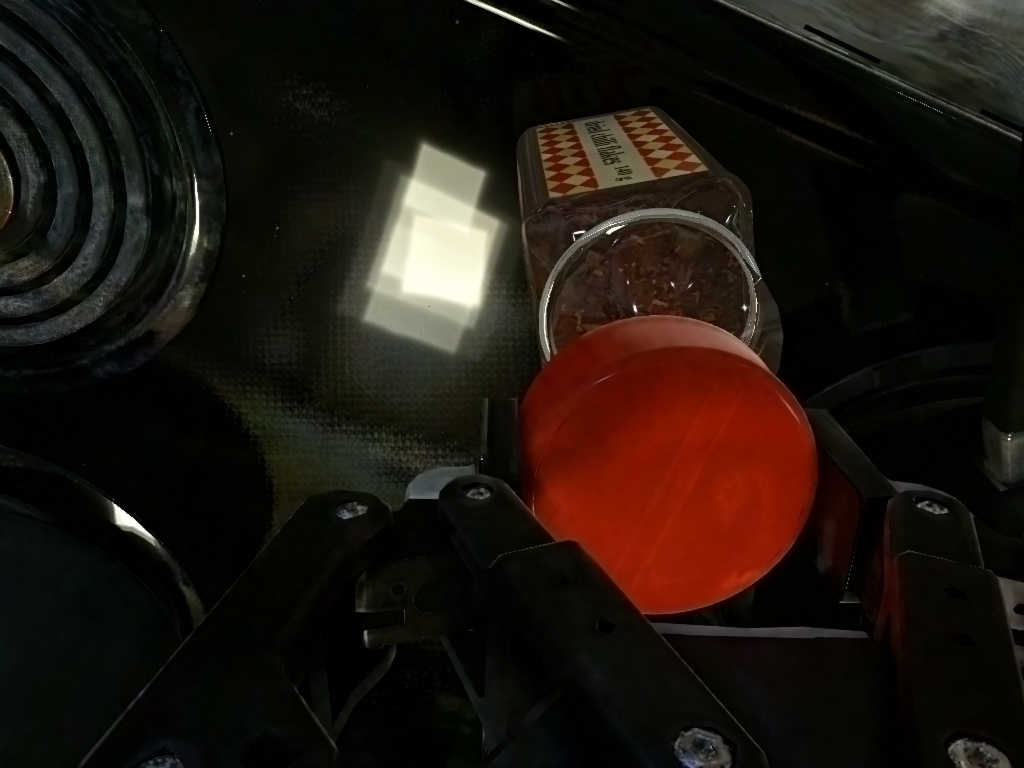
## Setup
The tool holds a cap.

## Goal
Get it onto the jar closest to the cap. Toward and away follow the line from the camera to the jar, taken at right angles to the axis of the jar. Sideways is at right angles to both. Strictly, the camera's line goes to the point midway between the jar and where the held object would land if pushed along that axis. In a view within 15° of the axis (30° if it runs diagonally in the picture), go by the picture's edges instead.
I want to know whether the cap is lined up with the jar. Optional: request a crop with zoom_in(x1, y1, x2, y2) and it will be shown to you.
zoom_in(420, 120, 880, 580)
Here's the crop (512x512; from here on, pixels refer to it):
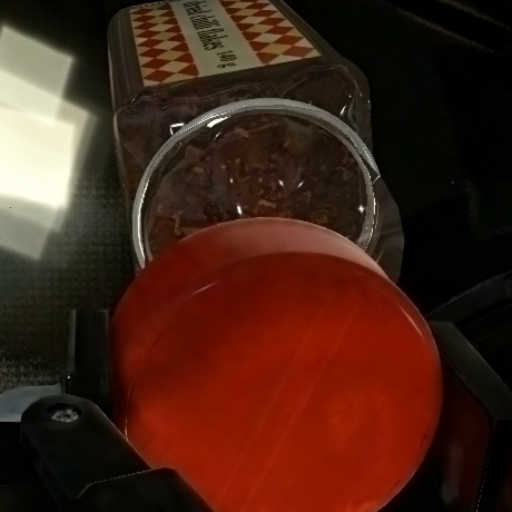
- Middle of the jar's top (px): [274, 263]
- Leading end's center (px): [253, 360]
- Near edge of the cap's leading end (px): [203, 225]
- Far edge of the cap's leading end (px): [297, 480]
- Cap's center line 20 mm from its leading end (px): [278, 411]
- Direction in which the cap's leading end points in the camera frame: [-0.05, -0.35, 0.93]
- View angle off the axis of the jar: 28 deg
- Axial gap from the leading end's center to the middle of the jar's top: 15.9 mm
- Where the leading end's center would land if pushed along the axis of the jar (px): [241, 318]

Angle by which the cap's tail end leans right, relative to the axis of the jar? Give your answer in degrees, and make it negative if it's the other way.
5

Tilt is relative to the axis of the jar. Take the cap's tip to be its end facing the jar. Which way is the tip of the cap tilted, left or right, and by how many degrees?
Left, 5 degrees

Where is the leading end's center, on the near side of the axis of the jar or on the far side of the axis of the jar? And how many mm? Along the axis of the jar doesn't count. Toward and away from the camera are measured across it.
Far side, 9.6 mm

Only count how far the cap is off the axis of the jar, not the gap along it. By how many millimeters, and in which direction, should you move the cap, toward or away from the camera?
9.6 mm toward the camera

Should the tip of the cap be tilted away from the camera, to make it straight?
No

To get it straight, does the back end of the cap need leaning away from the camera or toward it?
Away from the camera
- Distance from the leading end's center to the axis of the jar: 13.7 mm
